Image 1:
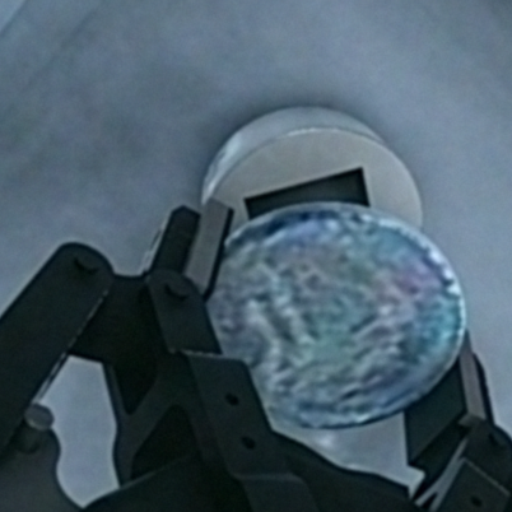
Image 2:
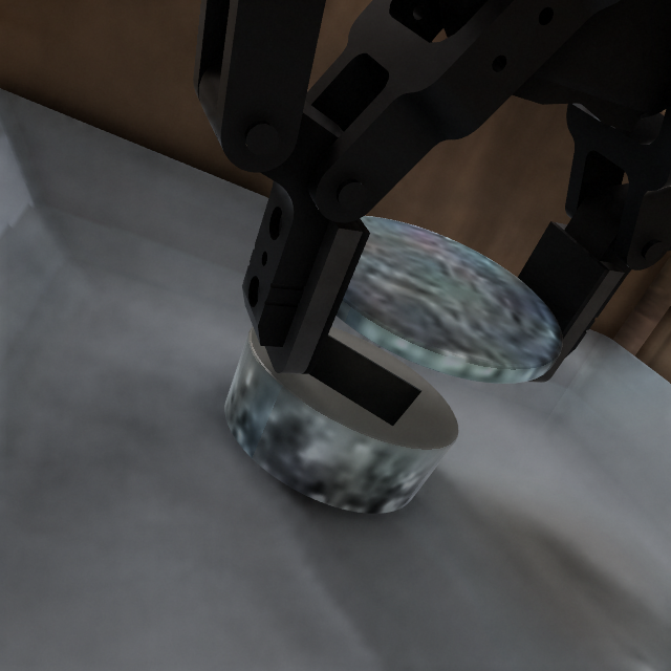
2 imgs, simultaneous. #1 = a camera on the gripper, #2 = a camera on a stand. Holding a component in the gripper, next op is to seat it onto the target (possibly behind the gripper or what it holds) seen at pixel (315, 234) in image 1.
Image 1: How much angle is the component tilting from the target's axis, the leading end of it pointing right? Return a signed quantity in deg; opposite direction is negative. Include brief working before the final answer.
Leading end at (327, 320)
10 mm back along its center line: (327, 345)
If it were straight, that would be at (336, 344)
The difference has a component of 9.3 px left
At about 4.39 px/mm, that's 9.3 / 4.39 = 2.1 mm
Its back end leans asin(2.1 / 10) = 12° that way, so its leading end points right
So: +12
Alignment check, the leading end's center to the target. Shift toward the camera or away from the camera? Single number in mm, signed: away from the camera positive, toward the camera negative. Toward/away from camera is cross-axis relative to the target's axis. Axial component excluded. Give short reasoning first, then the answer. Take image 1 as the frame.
Image 1: leading end at (327, 320), target at (315, 234)
Image 2: leading end at (428, 297), target at (356, 375)
Let g be the gap along the axis, d the offset away from image 1's camera, and s the offset to the right in image 1
s ≈ -5.2 mm
In image 1 it looks 20.0 mm out along the axis: 0.51 g + 0.86 d + 0.02 s = 20.0
In image 2 it looks 24.4 mm out along the axis: 0.93 g - 0.02 d + 0.36 s = 24.4
Solving: g = 28.4 mm, d = 6.5 mm
So: -6.5
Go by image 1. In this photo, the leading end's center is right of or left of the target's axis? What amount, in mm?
Left, 5.2 mm
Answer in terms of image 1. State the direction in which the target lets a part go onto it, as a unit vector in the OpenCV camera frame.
[-0.20, -0.28, 0.94]
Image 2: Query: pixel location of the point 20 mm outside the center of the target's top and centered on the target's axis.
(391, 309)
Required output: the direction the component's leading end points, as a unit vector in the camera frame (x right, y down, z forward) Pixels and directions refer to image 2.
[-0.32, 0.80, 0.51]
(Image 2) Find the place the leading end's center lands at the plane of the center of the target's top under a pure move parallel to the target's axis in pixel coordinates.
(376, 393)
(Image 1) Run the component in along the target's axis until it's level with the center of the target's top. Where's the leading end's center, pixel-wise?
(305, 261)
